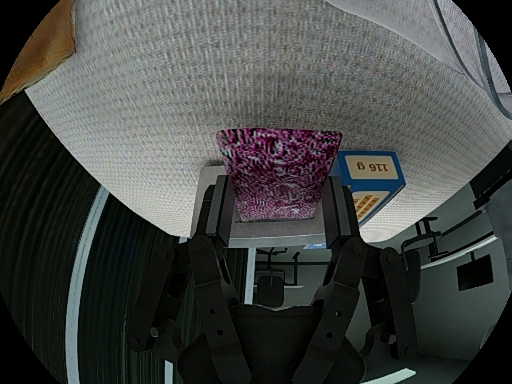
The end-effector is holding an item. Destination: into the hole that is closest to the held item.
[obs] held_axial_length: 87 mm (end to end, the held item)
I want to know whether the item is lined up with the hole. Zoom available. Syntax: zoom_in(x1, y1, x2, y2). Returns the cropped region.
zoom_in(200, 100, 360, 260)
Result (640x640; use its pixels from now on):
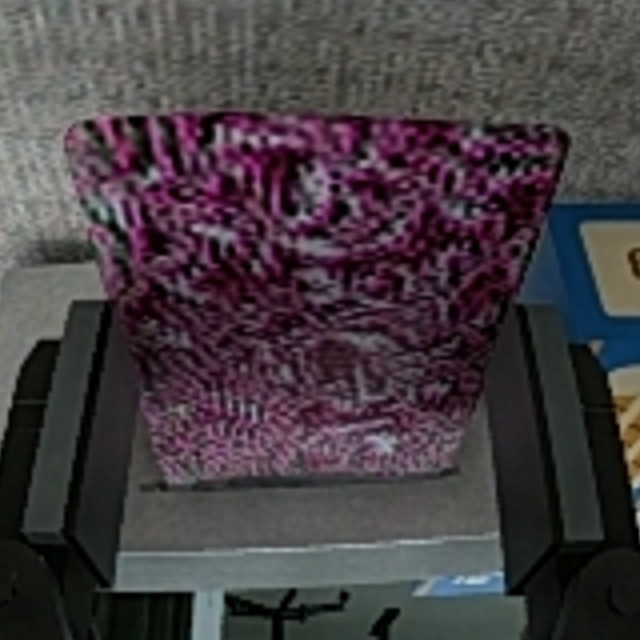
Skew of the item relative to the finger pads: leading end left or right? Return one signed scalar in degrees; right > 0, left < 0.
0
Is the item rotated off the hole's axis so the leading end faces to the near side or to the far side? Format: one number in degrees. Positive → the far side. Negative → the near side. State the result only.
-3
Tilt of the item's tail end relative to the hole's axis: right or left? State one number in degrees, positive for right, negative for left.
0
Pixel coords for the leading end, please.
[309, 476]
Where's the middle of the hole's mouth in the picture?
[300, 479]
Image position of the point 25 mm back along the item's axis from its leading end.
[312, 413]
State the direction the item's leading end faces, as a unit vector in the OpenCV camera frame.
[0.08, 0.55, 0.83]
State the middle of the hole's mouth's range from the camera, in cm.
15.3 cm
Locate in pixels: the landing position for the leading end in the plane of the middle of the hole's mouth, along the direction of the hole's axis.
[309, 479]
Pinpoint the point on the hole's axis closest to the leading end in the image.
[300, 475]
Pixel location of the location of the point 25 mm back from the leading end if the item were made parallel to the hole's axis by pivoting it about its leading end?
[311, 420]
